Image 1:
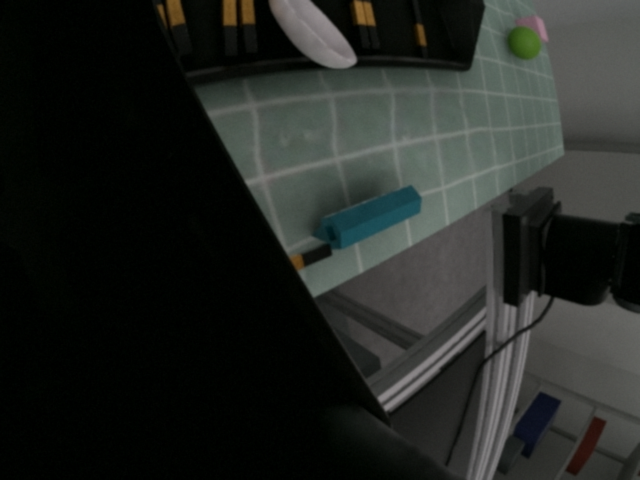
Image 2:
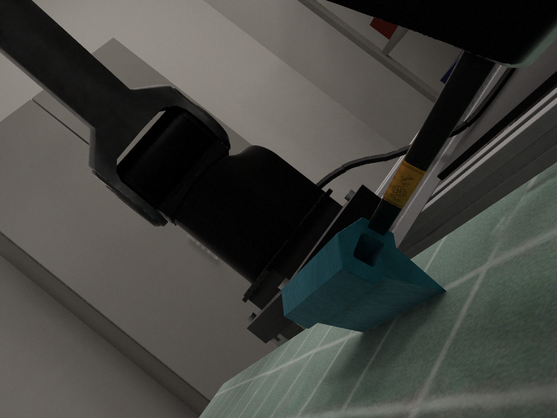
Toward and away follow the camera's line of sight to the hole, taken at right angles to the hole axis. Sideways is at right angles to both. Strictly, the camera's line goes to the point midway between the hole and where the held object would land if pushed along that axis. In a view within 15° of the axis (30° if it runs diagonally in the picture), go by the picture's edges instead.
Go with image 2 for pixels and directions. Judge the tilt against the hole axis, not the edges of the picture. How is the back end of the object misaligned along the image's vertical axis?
Tilted up
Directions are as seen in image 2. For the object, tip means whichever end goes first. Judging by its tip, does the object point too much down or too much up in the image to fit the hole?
down
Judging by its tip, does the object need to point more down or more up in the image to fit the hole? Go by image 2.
up
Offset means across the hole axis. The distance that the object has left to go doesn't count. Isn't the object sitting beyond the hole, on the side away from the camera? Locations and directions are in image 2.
Yes
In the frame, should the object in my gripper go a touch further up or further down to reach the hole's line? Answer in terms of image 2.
down
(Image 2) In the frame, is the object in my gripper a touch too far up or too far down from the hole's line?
up
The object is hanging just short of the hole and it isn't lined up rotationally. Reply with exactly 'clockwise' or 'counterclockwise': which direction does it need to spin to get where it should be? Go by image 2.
counterclockwise
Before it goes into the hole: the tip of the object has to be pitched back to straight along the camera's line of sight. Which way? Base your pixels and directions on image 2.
Toward the lens
